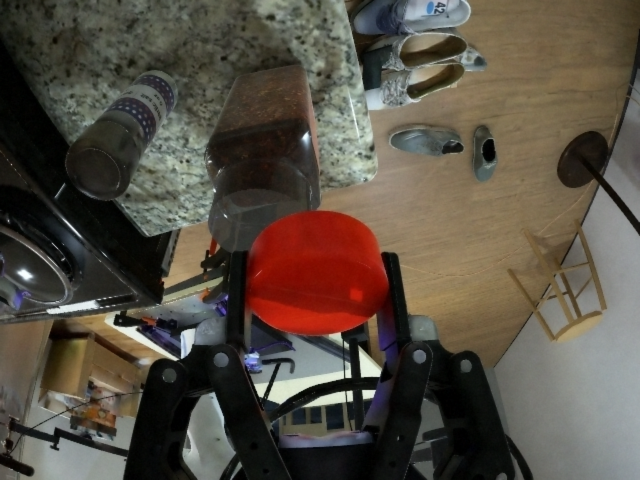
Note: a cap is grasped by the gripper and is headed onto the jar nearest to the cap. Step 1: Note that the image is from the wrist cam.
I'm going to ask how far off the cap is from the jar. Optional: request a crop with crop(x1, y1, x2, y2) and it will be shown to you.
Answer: crop(160, 20, 510, 370)
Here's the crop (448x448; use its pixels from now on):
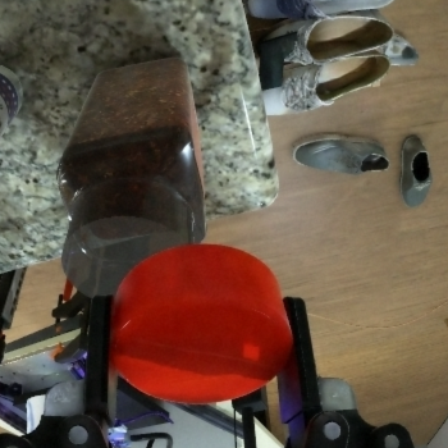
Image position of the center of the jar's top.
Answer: [127, 268]
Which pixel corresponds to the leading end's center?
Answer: [198, 306]
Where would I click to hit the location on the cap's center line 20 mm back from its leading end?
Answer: [201, 354]
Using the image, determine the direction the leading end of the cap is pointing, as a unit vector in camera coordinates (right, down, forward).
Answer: [-0.06, -0.69, 0.72]
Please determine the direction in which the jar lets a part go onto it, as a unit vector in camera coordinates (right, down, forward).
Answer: [-0.05, -0.76, 0.65]
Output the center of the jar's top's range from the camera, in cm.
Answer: 15.5 cm
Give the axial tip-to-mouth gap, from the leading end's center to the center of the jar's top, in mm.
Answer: 19.8 mm
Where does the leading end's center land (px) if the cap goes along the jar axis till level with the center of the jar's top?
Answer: [196, 263]
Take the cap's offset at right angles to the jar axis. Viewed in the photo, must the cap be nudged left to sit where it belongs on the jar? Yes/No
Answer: Yes
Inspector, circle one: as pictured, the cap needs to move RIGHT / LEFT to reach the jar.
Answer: Left
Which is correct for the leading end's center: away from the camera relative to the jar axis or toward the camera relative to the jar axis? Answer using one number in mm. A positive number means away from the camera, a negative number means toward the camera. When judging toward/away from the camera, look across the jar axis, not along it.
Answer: -3.4
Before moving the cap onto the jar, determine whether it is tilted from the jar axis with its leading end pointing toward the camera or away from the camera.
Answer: away
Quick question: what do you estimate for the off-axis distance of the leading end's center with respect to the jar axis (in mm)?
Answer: 25.3 mm
